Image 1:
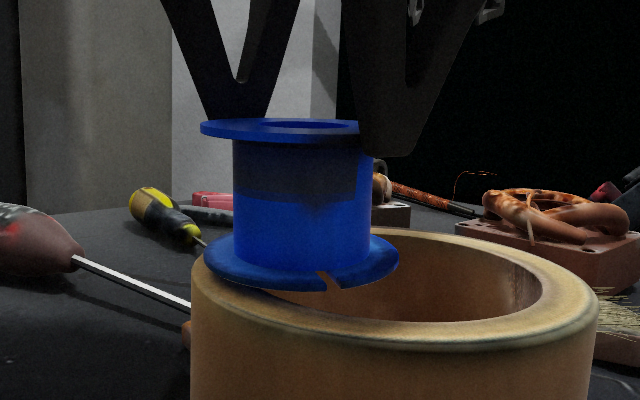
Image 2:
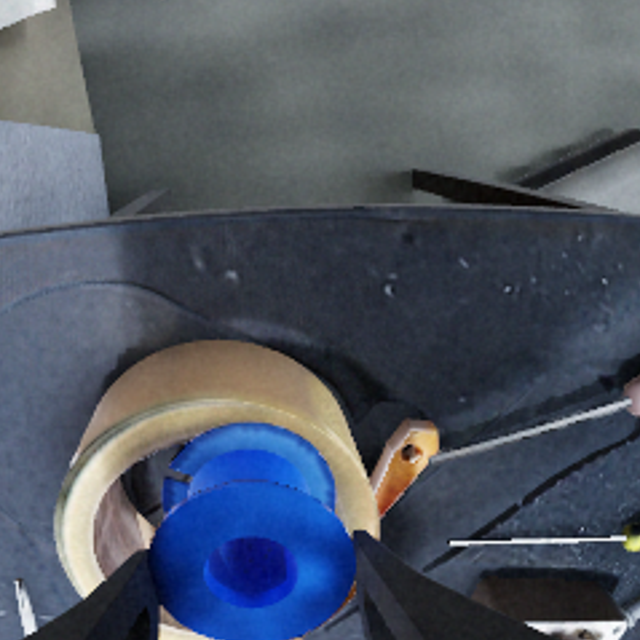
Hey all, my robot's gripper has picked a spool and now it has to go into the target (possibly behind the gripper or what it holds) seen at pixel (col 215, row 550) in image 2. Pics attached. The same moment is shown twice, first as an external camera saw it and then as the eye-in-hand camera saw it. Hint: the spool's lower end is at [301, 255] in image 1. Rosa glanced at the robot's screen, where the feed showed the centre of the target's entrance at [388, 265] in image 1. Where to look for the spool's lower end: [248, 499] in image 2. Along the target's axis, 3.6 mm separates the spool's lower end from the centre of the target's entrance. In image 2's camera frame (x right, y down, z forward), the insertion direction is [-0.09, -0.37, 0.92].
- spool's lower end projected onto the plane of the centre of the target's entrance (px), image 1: [301, 269]
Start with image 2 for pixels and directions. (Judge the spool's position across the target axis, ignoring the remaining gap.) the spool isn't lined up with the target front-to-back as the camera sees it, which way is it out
forward, toward the camera
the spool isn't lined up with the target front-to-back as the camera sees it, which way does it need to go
back, away from the camera
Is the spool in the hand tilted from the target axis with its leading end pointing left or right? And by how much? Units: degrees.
1° right
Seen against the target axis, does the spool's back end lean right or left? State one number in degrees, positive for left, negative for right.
1
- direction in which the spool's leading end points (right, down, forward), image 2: [-0.08, -0.33, 0.94]
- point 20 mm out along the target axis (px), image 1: [393, 194]
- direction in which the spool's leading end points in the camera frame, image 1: [-0.03, 0.98, 0.21]
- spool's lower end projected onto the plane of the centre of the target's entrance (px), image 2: [248, 492]
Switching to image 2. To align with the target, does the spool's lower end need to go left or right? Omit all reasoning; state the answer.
left
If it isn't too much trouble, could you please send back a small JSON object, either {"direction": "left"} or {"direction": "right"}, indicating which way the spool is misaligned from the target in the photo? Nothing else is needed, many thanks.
{"direction": "right"}
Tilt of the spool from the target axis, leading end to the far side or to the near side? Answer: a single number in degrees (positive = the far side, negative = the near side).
3
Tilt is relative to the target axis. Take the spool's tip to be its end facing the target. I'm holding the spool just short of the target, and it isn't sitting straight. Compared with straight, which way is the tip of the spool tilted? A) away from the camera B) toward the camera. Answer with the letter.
A
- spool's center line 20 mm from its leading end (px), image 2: [249, 540]
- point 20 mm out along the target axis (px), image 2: [214, 594]
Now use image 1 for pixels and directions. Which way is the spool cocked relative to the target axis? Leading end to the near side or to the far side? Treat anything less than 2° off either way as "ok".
far side
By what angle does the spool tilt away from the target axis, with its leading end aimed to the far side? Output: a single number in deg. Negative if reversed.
3
